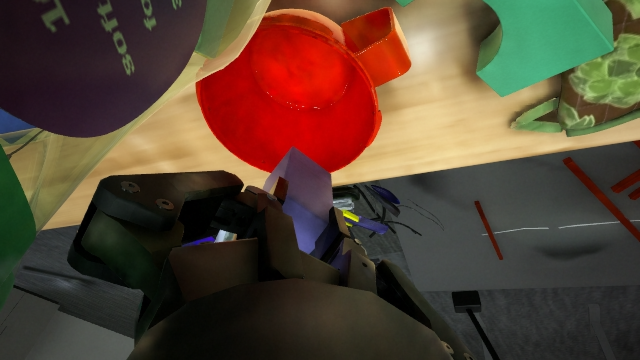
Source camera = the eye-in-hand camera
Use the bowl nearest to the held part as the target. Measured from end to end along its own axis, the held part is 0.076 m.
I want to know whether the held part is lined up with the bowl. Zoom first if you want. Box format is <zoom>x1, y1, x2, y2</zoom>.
<zoom>90, 0, 430, 340</zoom>
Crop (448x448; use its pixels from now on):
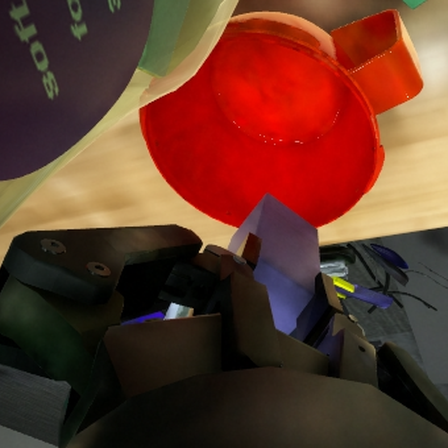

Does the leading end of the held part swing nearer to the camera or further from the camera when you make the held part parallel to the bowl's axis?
nearer

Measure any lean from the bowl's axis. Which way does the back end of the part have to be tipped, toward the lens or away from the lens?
Away from the lens

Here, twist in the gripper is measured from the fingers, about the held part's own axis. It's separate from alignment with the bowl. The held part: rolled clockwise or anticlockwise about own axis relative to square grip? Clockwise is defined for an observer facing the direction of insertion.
clockwise

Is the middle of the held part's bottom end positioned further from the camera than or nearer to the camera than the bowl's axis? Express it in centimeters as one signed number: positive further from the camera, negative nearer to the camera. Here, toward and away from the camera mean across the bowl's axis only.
2.75

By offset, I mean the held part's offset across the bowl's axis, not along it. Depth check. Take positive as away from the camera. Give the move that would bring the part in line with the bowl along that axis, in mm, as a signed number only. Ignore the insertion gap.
-27.5
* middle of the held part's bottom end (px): (274, 233)
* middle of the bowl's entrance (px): (259, 155)
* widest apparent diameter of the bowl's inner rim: 234 px
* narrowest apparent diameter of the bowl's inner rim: 184 px
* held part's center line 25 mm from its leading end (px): (270, 252)
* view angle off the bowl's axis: 39°
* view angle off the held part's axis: 25°
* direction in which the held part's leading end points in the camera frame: [0.02, -0.42, 0.91]
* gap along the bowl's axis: 3.18 cm
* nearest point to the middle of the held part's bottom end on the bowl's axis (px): (248, 191)
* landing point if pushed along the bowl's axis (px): (282, 196)
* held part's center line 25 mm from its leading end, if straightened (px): (267, 266)
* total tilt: 24°
